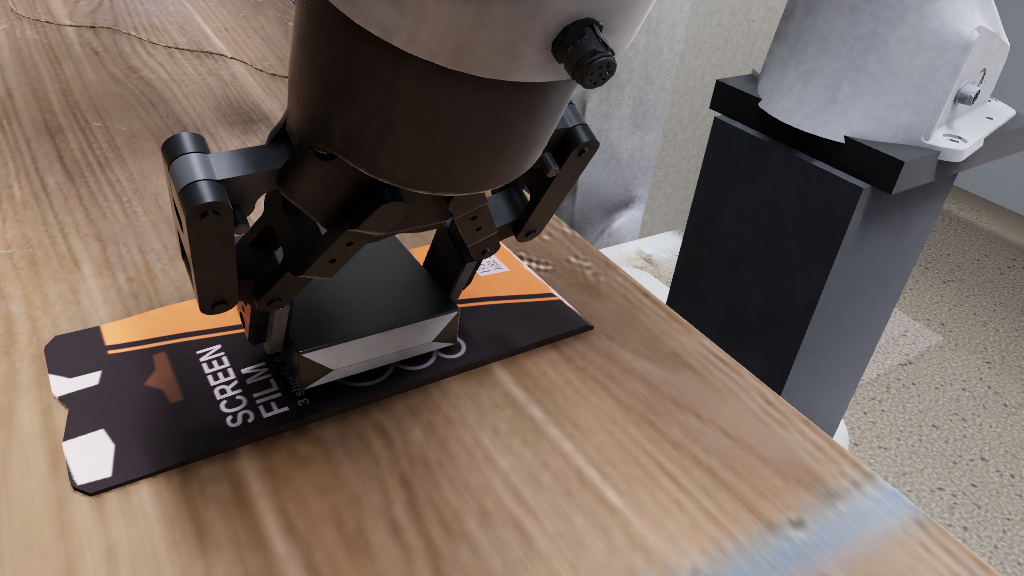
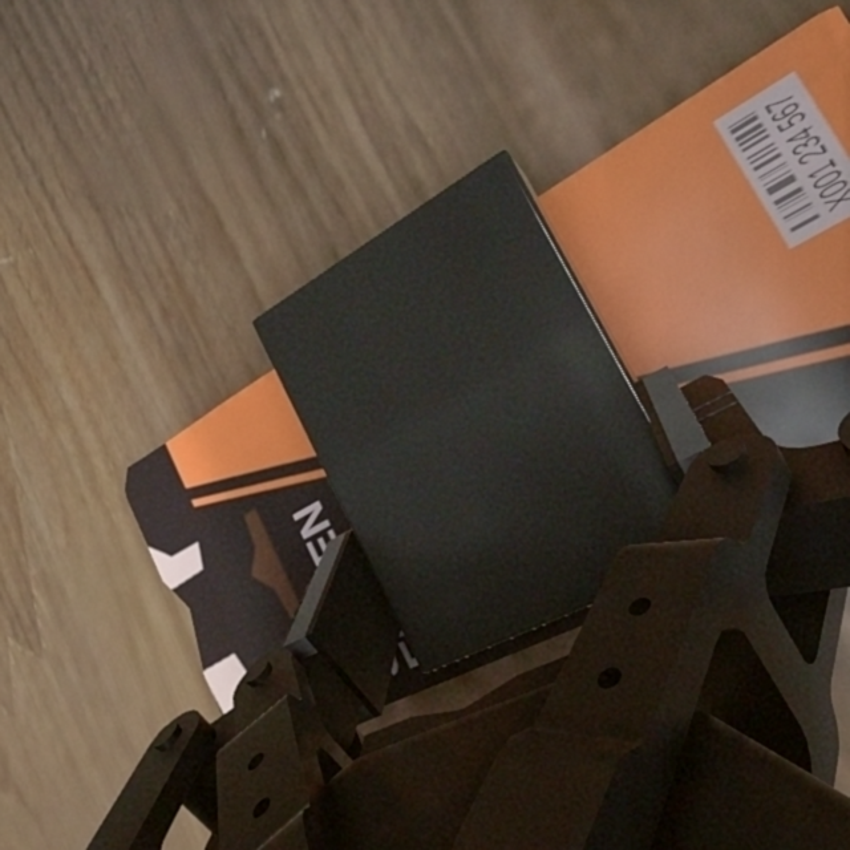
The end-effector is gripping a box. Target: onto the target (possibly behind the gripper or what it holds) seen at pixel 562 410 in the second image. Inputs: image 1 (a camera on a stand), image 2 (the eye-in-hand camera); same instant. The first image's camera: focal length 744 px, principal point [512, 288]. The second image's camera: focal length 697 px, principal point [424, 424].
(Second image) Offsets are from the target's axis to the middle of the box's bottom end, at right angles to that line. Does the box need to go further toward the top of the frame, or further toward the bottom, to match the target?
Further toward the top
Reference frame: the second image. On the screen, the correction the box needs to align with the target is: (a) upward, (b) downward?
(a) upward
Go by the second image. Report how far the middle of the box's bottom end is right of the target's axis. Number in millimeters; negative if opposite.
-17.0
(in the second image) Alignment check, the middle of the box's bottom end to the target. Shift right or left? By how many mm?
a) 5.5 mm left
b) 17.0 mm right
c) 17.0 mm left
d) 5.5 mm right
b
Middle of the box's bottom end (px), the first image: [342, 306]
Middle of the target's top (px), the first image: [381, 312]
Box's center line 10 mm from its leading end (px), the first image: [341, 288]
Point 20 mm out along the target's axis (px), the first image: [381, 274]
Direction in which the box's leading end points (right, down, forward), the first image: [-0.11, 0.82, 0.57]
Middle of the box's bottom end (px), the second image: [485, 418]
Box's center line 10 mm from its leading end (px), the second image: [473, 420]
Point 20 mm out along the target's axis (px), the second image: [545, 413]
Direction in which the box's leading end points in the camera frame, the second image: [0.34, -0.06, 0.94]
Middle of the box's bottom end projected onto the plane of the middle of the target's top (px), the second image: [489, 417]
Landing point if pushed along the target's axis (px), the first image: [342, 313]
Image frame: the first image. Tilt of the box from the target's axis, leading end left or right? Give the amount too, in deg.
1° left
